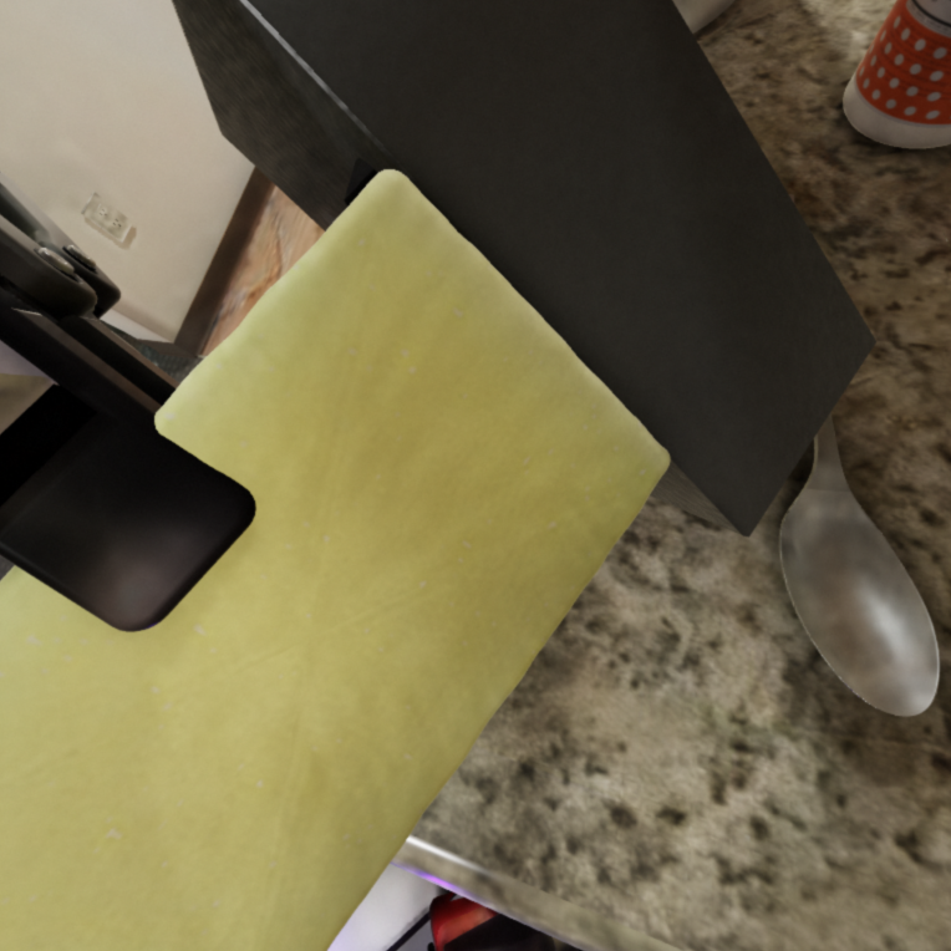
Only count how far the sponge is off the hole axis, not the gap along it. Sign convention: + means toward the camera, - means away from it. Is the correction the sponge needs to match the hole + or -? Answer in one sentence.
The correction is -.
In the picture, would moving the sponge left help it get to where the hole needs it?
Yes
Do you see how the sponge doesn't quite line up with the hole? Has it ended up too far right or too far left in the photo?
It's ended up too far right.
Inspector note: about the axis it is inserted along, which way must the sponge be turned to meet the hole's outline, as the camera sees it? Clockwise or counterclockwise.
clockwise
